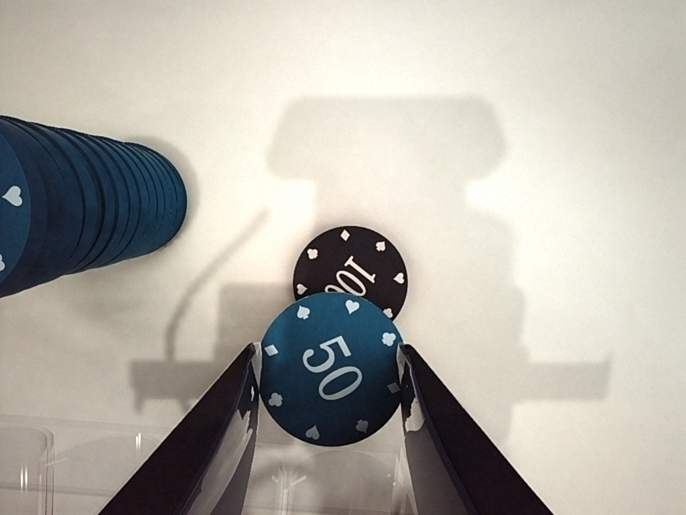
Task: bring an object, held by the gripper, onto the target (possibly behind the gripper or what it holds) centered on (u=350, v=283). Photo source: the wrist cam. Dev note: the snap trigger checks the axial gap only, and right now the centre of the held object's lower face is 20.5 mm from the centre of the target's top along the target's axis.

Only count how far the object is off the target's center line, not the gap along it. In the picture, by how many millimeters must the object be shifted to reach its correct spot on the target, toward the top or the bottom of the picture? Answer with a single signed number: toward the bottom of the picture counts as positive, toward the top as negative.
-18.1 mm

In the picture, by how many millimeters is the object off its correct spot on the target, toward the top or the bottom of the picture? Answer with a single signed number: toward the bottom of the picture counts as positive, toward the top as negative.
+18.1 mm

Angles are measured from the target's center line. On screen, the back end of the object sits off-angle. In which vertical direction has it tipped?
Up

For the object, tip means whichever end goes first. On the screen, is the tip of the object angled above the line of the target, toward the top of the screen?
No

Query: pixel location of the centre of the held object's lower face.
(332, 364)

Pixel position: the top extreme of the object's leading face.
(332, 291)

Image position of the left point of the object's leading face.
(259, 365)

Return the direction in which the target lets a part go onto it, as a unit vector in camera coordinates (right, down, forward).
[0.00, -0.07, 1.00]

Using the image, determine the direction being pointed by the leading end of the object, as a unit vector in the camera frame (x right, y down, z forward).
[-0.03, 0.03, 1.00]

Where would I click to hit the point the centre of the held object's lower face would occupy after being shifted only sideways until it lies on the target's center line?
(353, 296)

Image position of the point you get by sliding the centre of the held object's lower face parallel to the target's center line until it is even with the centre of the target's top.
(334, 336)
